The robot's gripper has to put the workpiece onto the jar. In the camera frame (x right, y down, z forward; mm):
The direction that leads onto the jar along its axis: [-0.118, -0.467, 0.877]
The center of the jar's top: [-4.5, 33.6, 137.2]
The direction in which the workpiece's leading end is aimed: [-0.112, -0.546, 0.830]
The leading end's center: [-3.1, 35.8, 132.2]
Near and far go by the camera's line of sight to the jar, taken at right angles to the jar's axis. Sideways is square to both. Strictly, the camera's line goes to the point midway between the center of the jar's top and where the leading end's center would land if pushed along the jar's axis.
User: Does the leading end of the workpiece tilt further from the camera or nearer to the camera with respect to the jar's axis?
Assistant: nearer
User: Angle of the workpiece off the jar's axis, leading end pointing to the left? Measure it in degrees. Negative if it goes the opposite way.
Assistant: -1
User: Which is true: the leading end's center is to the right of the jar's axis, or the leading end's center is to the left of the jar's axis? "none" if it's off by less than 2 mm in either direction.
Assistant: none
